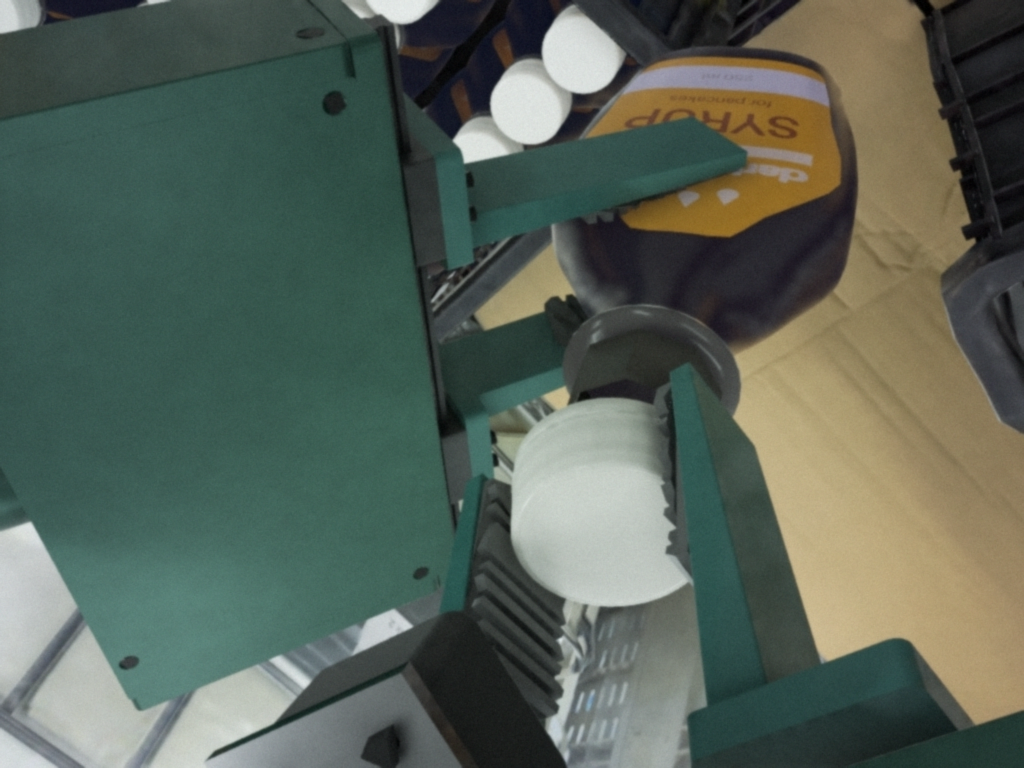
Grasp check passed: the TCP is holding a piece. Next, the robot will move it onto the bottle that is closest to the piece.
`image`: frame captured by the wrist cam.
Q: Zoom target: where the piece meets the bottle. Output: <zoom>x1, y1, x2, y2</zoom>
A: <zoom>500, 320, 820, 640</zoom>
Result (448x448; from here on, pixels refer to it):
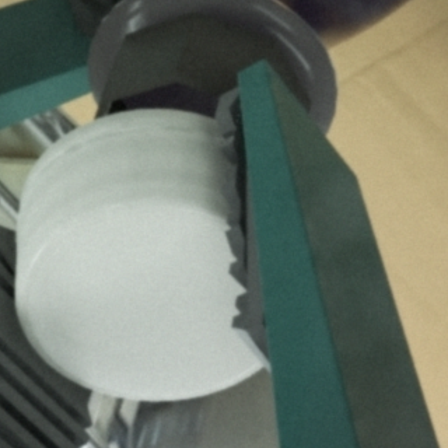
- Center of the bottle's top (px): (187, 160)
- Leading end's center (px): (152, 212)
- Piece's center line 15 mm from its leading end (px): (156, 289)
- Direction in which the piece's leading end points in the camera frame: [0.05, -0.59, 0.80]
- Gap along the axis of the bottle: 0.012 m
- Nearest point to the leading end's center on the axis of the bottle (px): (168, 218)
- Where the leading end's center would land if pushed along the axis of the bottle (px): (172, 154)

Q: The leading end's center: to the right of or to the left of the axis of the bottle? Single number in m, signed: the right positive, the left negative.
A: -0.002

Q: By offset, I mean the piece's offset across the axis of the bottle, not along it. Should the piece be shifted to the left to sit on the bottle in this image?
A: No

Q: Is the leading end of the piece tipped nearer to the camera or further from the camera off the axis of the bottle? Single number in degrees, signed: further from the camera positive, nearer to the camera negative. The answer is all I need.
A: 7

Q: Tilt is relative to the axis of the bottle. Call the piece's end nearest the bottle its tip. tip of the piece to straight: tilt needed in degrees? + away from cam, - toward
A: -7°
